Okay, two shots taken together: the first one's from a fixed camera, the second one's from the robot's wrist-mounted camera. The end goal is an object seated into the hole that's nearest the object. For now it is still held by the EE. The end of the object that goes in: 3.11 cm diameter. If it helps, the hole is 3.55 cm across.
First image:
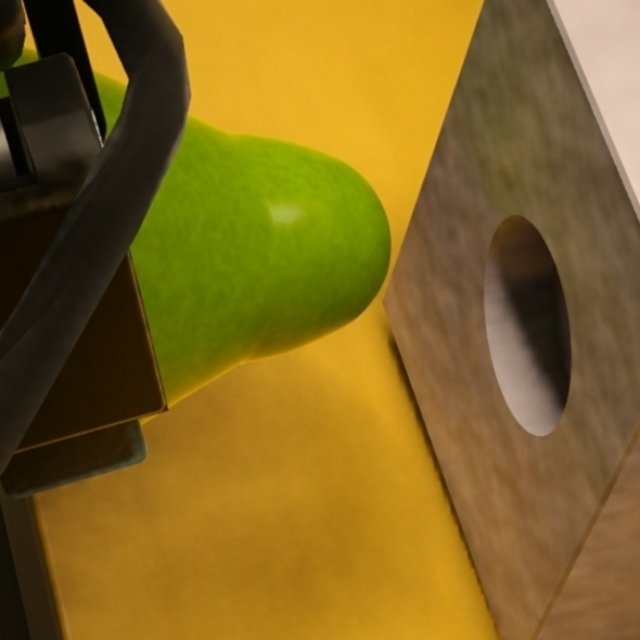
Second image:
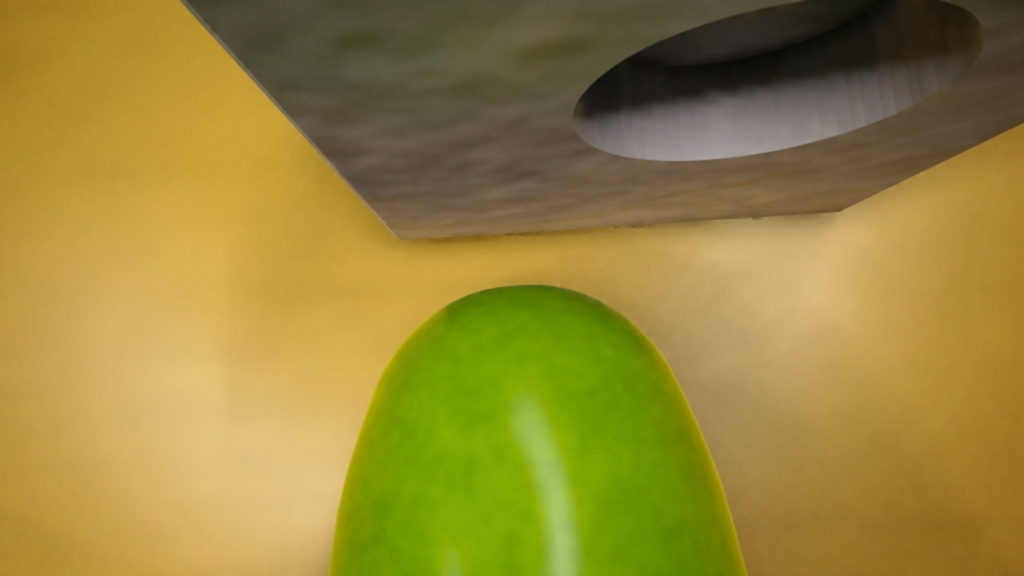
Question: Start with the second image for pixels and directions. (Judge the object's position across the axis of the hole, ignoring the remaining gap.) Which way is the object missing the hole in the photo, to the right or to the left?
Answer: It's missing it to the left.

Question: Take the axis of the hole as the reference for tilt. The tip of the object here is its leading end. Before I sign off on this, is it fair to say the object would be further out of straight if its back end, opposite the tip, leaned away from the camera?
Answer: No

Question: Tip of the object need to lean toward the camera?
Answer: Yes

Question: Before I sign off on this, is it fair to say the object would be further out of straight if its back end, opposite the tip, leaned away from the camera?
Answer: No

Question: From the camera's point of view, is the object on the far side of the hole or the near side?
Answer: The far side

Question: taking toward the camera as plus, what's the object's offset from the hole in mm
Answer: -0.8 mm

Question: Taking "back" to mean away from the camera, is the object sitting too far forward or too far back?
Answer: too far back
